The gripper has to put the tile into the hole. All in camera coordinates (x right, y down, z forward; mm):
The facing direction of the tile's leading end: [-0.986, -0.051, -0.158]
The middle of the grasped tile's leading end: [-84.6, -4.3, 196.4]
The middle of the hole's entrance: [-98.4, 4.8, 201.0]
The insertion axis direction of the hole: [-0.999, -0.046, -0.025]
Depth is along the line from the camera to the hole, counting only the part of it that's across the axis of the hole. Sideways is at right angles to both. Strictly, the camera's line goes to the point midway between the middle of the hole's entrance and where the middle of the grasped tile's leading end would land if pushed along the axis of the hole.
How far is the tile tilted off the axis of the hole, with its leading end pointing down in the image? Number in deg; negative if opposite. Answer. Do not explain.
0

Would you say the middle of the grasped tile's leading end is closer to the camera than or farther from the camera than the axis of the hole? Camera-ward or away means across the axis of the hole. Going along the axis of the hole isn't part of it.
Closer

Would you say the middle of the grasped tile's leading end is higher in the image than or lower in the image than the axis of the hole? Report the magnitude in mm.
Higher, 9.6 mm

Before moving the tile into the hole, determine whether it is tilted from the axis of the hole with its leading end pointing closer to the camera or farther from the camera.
Closer
